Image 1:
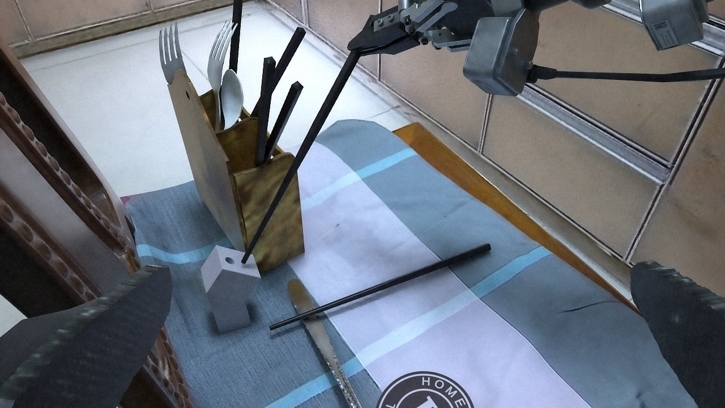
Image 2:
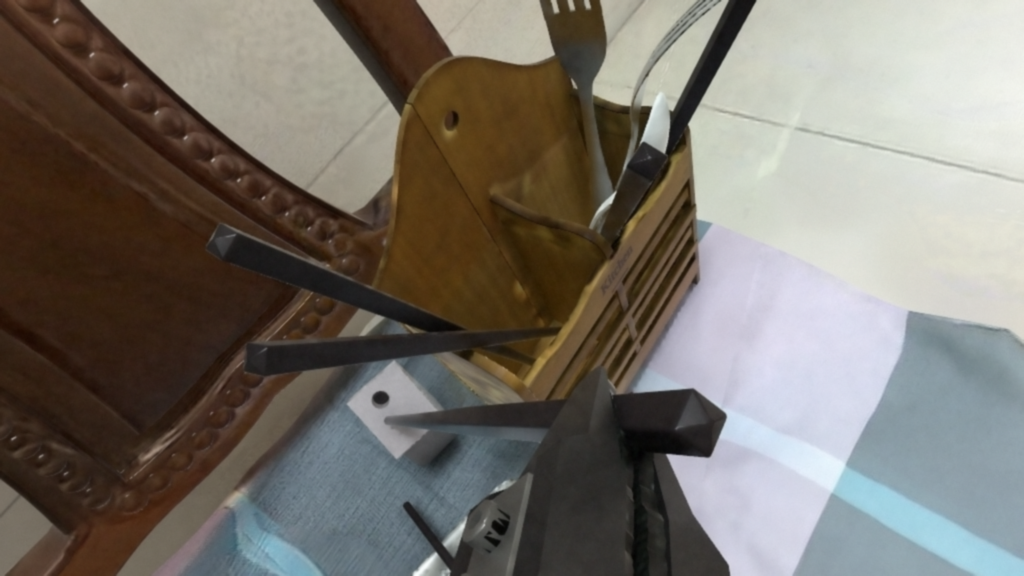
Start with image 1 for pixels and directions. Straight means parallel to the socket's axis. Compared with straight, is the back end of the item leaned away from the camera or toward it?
Away from the camera
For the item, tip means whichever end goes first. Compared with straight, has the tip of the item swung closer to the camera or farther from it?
closer
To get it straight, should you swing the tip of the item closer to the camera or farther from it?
farther
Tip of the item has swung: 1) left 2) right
2
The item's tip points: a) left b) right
b
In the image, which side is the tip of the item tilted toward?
Right
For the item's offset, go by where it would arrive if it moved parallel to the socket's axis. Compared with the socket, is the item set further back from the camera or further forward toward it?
Further back
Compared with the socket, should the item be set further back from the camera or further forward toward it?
Further forward
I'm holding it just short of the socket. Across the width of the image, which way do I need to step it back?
To the left.
